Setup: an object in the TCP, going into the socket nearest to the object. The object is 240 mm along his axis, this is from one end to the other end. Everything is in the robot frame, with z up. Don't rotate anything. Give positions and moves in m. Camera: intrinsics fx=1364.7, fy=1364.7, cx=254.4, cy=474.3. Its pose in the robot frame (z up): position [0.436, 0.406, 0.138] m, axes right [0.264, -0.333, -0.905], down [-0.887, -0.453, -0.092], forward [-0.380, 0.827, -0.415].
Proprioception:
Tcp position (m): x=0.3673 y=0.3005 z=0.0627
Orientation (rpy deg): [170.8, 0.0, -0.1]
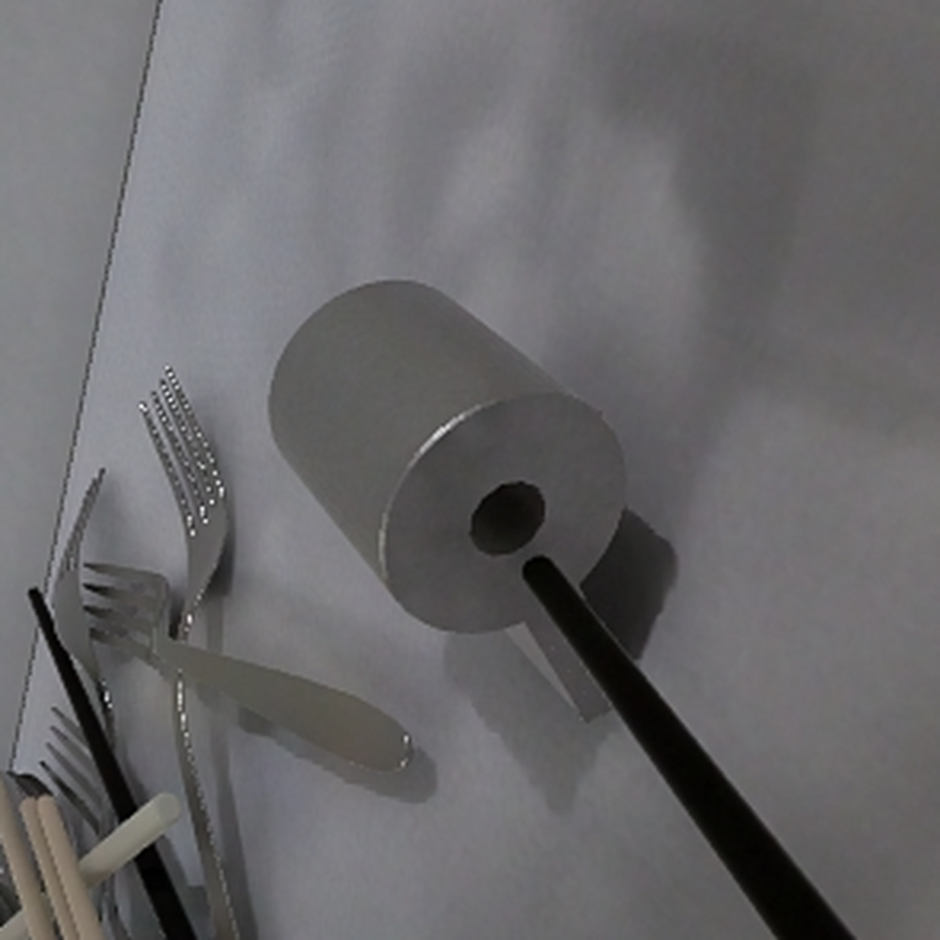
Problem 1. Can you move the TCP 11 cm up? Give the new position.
x=0.3673 y=0.3005 z=0.1727
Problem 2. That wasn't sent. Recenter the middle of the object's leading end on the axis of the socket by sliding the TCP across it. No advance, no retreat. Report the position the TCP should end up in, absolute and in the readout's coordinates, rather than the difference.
x=0.3726 y=0.3005 z=0.0676
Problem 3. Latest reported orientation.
[170.8, 0.0, -0.1]
